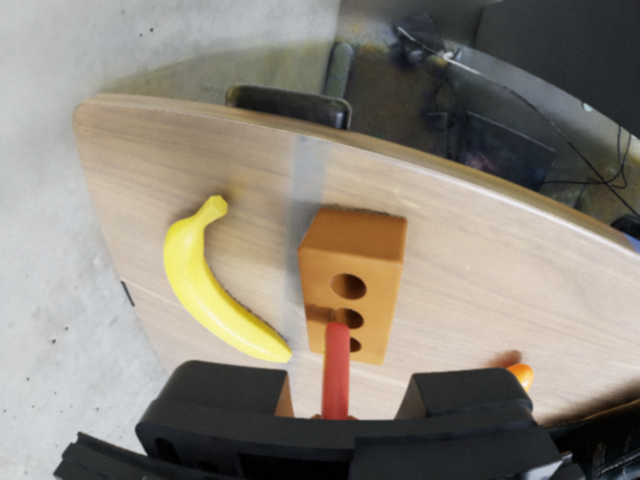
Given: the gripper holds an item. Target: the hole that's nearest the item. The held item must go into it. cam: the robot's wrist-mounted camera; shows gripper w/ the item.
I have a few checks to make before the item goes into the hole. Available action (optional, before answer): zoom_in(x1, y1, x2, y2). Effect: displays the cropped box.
zoom_in(240, 260, 410, 430)
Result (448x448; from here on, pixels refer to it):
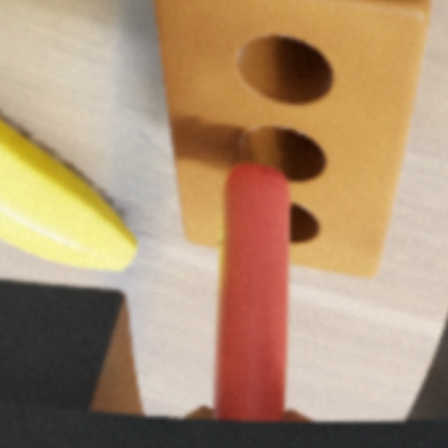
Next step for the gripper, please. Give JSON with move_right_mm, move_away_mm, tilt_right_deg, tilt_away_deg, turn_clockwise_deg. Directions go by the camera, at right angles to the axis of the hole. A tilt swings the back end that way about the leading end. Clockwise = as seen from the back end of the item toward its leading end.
{"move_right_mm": 4.5, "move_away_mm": -0.9, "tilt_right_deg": -9, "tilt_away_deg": 0, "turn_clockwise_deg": 0}
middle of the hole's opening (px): (282, 155)
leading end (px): (255, 172)
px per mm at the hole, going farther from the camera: 2.6
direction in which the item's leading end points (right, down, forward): [0.13, -0.64, 0.76]
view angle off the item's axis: 55.4°
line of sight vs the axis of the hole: 53.1°
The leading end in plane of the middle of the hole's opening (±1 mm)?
no
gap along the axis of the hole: 5.9 mm
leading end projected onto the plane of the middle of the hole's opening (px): (262, 152)
